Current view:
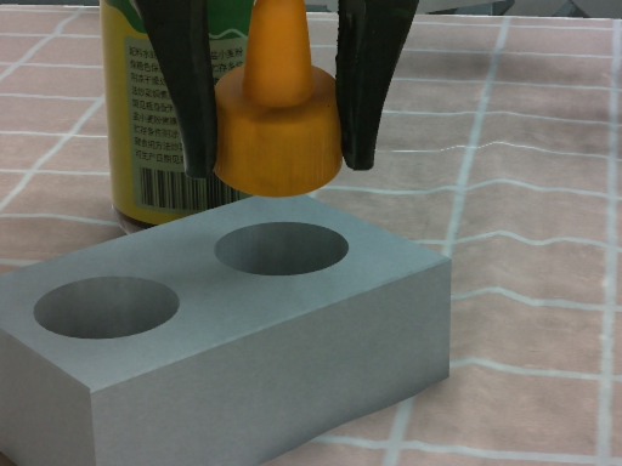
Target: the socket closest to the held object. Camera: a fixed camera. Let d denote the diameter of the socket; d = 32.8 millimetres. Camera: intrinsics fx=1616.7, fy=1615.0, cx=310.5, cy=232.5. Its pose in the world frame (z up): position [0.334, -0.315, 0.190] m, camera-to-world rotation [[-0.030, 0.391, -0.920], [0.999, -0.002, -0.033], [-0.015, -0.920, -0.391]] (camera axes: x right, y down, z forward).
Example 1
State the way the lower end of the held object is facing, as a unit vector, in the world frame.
[-0.23, -0.03, -0.97]
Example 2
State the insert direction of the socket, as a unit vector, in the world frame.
[0.00, 0.00, -1.00]
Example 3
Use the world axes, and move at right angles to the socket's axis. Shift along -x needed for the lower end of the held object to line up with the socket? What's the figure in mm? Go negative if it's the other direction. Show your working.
Move right ≈ 0.6 mm, along [-0.06, 1.00, 0.00]
Move farther from the camera ≈ -0.5 mm, along [-1.00, -0.06, 0.00]
x: 0.6 × -0.06 + -0.5 × -1.0 = 0.5 mm
=> -0.5
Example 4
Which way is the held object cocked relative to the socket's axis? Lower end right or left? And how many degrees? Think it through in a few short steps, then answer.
Lower end at x=276, y=160
30 mm back along its center line: x=276, y=50
If it were straight, that would be at x=273, y=38
The difference has a component of 2.8 px right
At about 4.38 px/mm, that's 2.8 / 4.38 = 0.6 mm
Its top leans asin(0.6 / 30) = 1° that way, so its lower end points left
=> Left, 1°
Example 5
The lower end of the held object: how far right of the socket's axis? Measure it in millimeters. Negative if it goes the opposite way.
-0.6
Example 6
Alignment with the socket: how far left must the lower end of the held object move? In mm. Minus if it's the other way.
-0.6
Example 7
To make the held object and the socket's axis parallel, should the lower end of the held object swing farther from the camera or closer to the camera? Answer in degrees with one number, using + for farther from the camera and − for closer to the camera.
-13
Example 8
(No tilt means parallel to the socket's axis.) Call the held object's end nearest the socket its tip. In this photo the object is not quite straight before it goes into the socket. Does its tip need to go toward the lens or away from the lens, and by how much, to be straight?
Toward the lens, 13°
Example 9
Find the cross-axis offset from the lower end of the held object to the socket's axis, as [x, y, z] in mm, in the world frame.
[0.5, 0.6, 0.0]
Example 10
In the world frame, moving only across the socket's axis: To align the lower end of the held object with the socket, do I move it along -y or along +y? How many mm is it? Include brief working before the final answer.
Move right ≈ 0.6 mm, along [-0.06, 1.00, 0.00]
Move farther from the camera ≈ -0.5 mm, along [-1.00, -0.06, 0.00]
y: 0.6 × 1.0 + -0.5 × -0.06 = 0.6 mm
=> +y, 0.6 mm
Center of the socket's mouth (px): x=281, y=247
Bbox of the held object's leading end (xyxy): [210, 125, 342, 198]
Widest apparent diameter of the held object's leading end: 132 px
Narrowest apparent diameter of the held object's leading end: 73 px
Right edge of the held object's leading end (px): x=342, y=160
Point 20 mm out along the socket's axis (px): x=279, y=170
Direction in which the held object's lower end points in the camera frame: [-0.01, 0.80, 0.59]
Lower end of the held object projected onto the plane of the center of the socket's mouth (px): x=278, y=246
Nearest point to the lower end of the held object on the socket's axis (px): x=279, y=161
